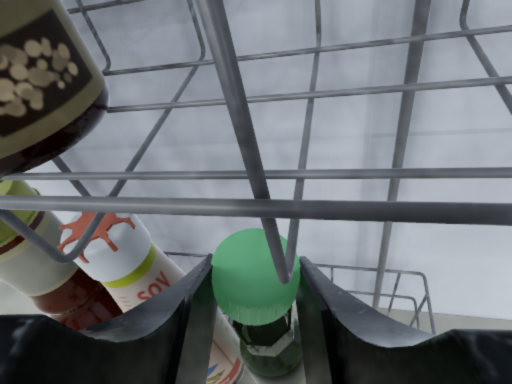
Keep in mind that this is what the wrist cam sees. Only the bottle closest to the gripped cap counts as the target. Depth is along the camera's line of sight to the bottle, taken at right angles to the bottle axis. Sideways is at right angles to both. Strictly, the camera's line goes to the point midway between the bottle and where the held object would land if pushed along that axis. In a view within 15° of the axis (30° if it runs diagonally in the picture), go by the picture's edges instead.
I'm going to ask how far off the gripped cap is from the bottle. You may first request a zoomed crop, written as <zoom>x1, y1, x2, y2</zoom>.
<zoom>170, 194, 360, 384</zoom>
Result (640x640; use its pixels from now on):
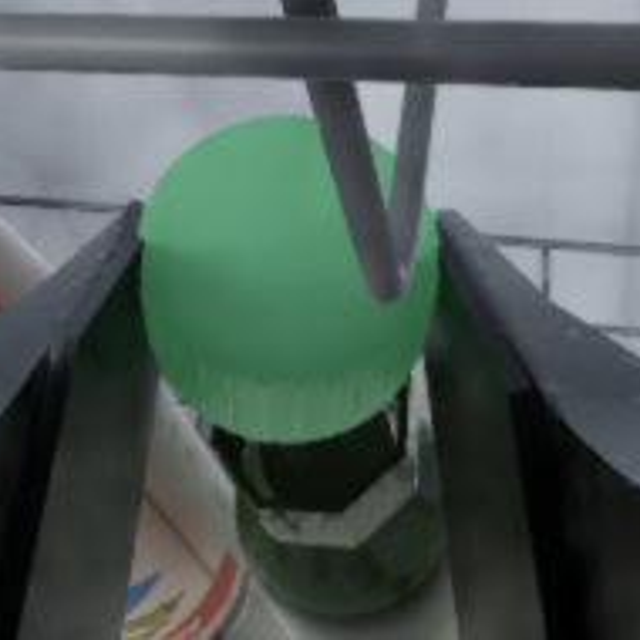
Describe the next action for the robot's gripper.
Swing the gripped cap's top 10° left and 5° farther from the camera, pivoting on its lower end. Move the gripped cap 2.4 mm left and 1.1 mm closer to the camera. Then guide it straight on.
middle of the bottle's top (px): [312, 407]
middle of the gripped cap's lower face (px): [287, 302]
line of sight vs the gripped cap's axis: 28°
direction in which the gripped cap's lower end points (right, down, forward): [-0.01, 0.70, 0.72]
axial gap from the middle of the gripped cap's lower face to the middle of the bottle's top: 28.3 mm
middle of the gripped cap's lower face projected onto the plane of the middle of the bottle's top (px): [323, 393]
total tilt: 11°
